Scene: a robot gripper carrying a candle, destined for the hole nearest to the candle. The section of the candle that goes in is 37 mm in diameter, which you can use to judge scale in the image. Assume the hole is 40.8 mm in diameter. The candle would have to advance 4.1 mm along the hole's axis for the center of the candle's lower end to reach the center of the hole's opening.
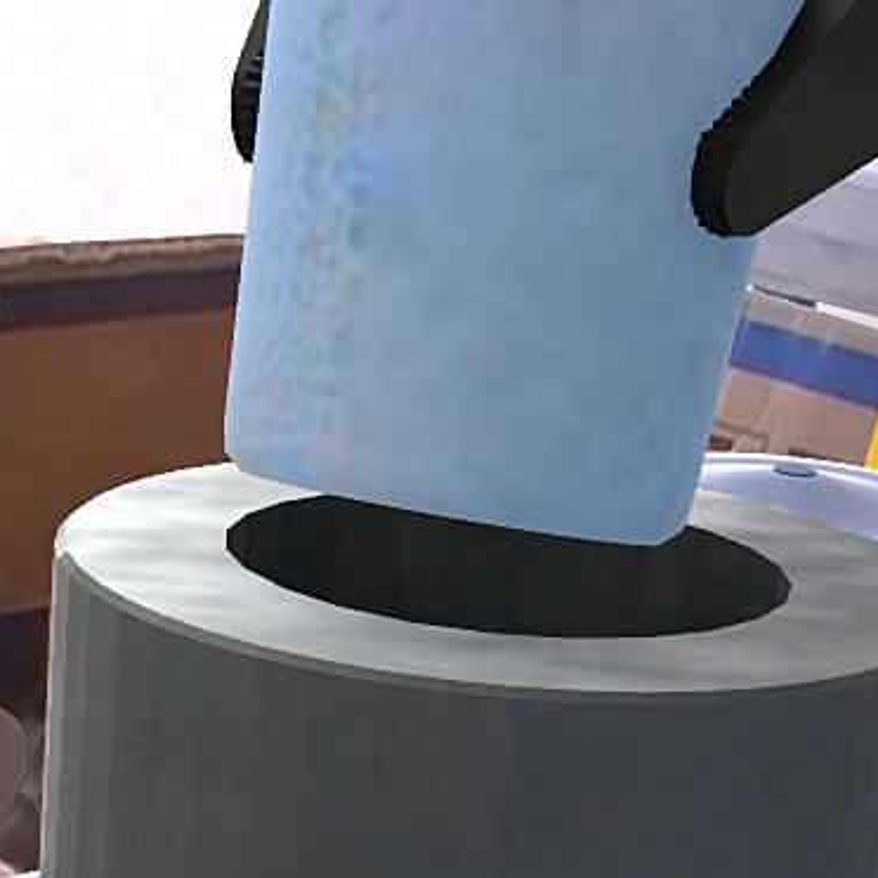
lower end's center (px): [449, 506]
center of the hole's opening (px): [507, 557]
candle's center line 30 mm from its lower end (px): [525, 84]
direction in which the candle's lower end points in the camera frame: [-0.17, 0.98, 0.11]
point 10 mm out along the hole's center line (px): [519, 422]
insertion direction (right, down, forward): [-0.07, 0.95, 0.29]
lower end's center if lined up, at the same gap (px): [512, 502]
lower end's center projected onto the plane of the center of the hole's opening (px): [444, 561]
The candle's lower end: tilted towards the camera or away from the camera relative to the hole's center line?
towards
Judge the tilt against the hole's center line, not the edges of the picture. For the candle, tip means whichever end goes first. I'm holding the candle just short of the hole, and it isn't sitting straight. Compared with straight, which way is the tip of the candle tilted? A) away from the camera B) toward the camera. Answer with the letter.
B
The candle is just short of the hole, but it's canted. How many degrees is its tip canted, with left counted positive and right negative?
+5°
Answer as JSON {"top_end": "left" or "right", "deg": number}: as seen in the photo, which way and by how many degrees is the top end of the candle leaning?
{"top_end": "right", "deg": 5}
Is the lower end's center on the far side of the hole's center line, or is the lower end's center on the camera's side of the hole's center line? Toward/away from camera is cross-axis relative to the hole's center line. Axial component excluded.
camera's side
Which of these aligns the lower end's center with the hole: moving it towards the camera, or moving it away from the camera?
away
